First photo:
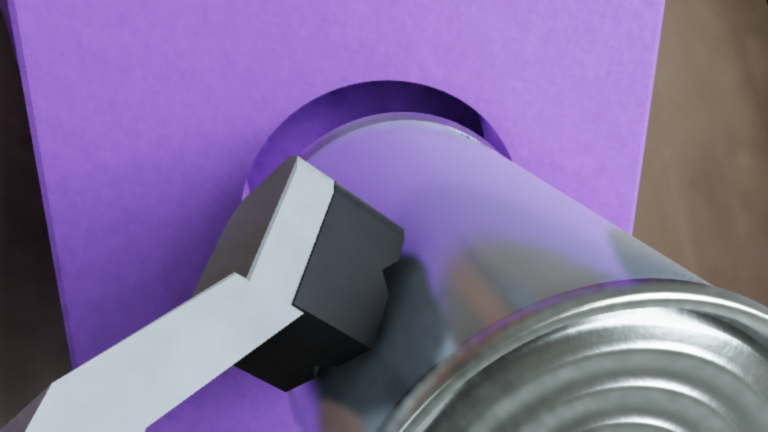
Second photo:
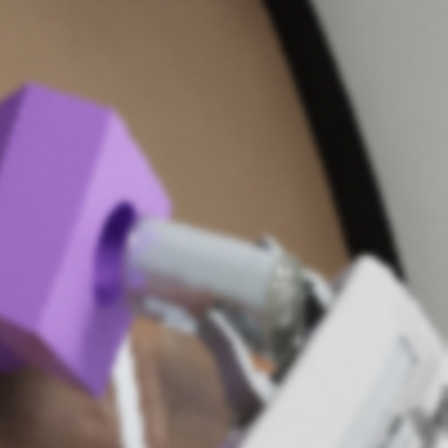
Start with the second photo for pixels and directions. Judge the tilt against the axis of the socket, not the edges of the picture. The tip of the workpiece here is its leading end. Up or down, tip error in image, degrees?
Down 7°
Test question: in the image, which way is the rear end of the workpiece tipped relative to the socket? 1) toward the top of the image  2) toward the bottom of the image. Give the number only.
1
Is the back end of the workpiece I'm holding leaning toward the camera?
Yes.
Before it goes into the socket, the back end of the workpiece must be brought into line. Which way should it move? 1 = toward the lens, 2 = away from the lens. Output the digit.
2
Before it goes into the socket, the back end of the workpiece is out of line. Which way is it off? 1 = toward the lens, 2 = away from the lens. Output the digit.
1
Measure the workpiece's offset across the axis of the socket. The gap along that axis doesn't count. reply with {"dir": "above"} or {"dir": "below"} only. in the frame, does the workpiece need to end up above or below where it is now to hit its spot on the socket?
{"dir": "below"}
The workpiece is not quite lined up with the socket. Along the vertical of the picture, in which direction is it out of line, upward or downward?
Upward
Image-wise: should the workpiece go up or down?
Down
